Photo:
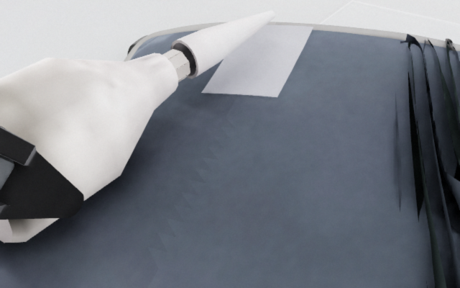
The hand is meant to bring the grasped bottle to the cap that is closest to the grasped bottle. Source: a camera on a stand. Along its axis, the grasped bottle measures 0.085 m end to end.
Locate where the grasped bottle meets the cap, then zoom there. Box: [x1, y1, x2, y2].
[60, 0, 230, 170]
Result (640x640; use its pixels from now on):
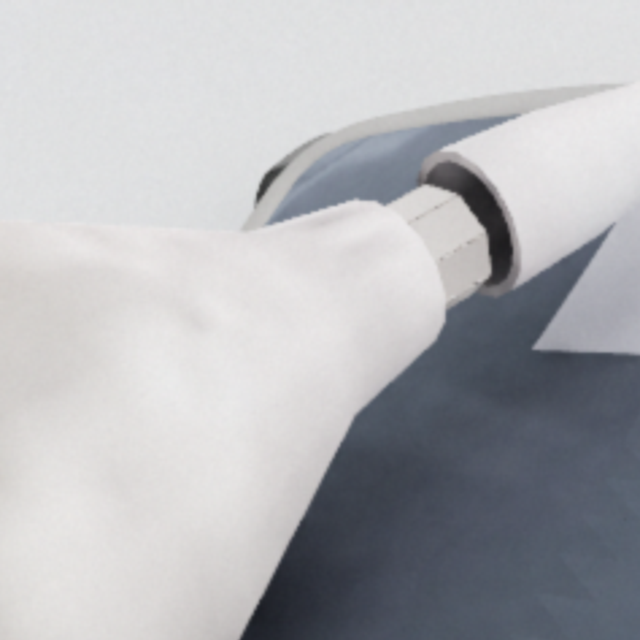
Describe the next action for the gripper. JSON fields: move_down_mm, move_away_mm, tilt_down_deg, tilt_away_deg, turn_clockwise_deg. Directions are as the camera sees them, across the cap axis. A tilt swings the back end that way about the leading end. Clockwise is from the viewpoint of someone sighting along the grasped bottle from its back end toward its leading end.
{"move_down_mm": -0.5, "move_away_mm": -2.2, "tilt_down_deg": -2, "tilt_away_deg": 6, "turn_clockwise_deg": 0}
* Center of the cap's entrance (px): (467, 224)
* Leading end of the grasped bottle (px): (448, 240)
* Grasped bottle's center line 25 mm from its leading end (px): (264, 345)
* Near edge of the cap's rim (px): (500, 207)
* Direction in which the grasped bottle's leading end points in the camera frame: [0.62, -0.49, 0.61]
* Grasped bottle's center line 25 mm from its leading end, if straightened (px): (247, 343)
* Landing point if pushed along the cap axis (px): (459, 234)
